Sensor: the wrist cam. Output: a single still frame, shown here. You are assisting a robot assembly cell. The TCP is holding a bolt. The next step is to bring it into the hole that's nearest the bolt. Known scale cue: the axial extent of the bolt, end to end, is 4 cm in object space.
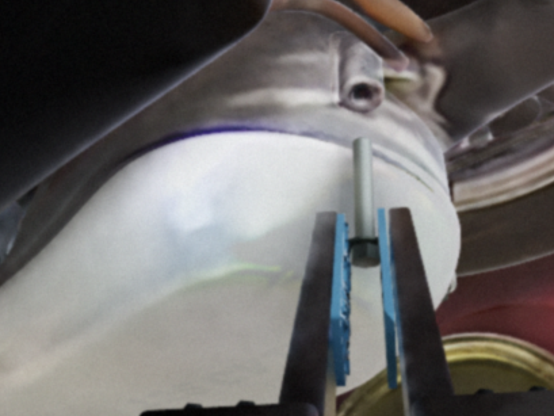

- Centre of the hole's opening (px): [361, 96]
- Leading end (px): [362, 141]
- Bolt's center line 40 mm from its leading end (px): [366, 263]
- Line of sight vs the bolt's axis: 59°
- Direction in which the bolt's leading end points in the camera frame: [-0.03, -0.91, 0.42]
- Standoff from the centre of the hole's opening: 17.9 mm
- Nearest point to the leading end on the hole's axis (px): [362, 133]
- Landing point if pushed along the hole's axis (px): [361, 103]
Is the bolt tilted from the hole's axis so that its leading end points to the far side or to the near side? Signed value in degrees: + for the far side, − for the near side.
-17
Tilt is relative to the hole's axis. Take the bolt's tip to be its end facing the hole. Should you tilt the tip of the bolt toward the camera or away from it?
away
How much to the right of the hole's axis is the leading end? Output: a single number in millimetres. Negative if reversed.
-0.2
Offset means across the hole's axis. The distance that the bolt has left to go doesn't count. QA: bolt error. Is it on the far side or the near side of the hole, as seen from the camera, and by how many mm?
Far side, 3.1 mm
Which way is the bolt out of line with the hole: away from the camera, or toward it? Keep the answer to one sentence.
It is out of line away from the camera.
